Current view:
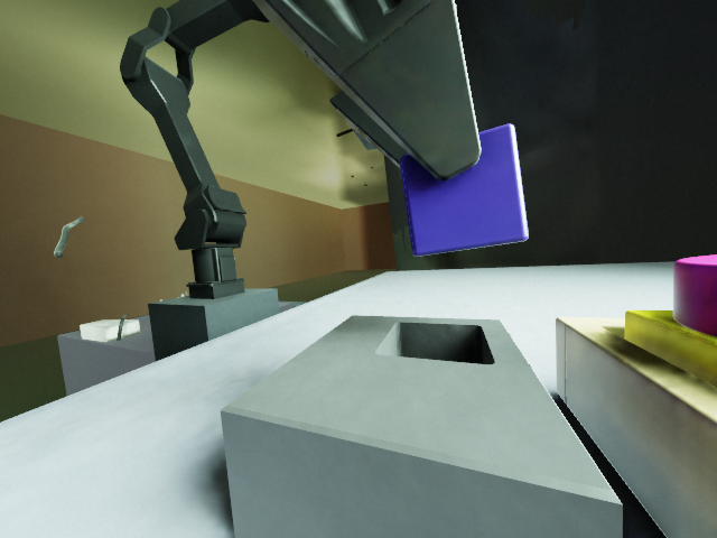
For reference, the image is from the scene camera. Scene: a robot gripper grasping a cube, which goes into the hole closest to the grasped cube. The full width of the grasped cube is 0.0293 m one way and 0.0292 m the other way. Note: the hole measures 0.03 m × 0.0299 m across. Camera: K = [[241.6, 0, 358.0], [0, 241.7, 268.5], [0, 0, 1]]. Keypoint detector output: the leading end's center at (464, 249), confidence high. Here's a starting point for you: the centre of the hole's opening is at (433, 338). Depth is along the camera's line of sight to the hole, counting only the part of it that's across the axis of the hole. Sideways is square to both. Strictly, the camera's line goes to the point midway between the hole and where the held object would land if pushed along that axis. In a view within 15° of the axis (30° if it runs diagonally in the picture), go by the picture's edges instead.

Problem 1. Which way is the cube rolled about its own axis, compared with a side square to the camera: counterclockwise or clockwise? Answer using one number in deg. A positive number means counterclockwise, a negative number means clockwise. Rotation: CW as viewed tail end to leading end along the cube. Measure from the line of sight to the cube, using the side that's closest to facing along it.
2.3
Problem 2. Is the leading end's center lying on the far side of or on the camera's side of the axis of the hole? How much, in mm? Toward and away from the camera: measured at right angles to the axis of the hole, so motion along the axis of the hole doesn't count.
8.8 mm to the far side
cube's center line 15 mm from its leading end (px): (457, 203)
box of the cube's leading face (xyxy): [411, 240, 531, 257]
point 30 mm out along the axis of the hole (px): (428, 241)
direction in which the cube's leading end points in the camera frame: [0.14, 0.99, 0.02]
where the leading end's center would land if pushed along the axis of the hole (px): (467, 330)
